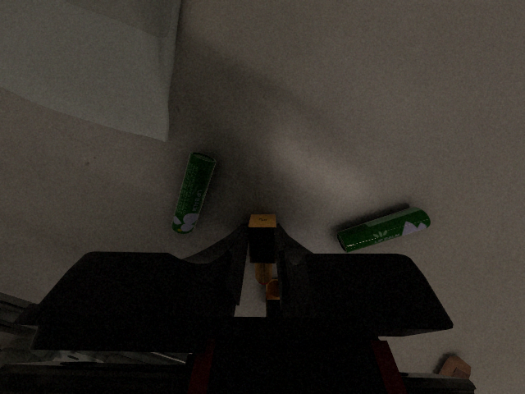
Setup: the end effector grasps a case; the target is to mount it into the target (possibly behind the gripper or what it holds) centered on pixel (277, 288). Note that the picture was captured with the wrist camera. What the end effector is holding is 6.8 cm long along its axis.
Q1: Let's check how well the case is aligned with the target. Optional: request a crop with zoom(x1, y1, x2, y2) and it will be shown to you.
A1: zoom(220, 220, 320, 320)
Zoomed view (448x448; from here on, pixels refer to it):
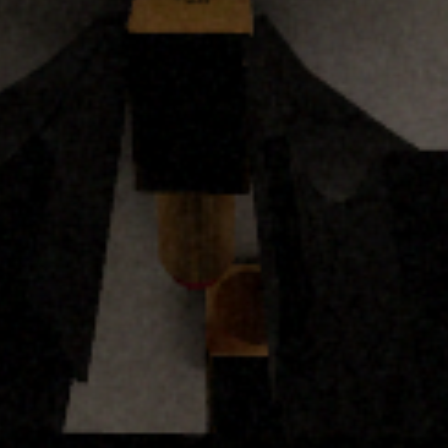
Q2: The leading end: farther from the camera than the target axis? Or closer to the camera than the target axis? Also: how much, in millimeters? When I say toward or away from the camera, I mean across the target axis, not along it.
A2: 1 mm farther
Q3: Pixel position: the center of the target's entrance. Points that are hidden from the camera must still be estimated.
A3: (255, 305)
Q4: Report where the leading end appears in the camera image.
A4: (196, 267)
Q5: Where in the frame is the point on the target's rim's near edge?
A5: (258, 344)
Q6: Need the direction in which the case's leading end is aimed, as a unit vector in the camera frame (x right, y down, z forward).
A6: [0.02, 0.94, 0.35]
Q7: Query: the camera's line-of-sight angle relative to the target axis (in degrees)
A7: 40
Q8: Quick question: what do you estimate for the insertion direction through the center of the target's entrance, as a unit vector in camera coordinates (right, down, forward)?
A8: [0.02, 0.94, 0.34]
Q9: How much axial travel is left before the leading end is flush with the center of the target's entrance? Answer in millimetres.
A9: 10 mm
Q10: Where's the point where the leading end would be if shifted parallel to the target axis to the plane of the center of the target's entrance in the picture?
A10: (197, 300)
